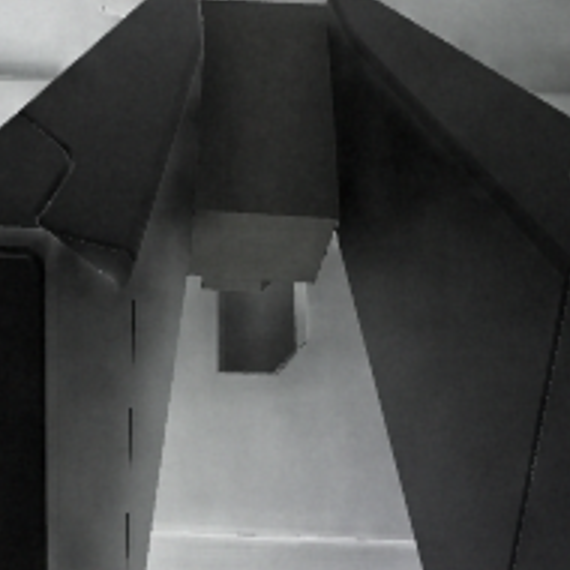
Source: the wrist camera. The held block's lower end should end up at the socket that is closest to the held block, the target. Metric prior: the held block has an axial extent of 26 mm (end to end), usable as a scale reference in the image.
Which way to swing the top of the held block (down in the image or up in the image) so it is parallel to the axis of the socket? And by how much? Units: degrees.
Down, 11°
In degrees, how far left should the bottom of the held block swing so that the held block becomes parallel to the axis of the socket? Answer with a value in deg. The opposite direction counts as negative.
-1
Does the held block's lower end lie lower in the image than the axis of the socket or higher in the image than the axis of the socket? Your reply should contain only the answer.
Higher
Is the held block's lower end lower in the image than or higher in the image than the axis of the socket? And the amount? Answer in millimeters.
Higher, 5.5 mm
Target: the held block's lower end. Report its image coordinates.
(241, 214)
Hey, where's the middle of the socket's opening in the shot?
(261, 286)
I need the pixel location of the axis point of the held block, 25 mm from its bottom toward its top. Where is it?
(263, 107)
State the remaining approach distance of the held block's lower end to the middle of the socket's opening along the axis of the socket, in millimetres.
Unclear from nearly end-on: about 12 to 27 mm. A side view would settle it.
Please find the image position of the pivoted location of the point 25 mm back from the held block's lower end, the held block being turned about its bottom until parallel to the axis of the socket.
(261, 160)
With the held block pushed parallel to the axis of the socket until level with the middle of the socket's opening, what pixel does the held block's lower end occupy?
(232, 237)
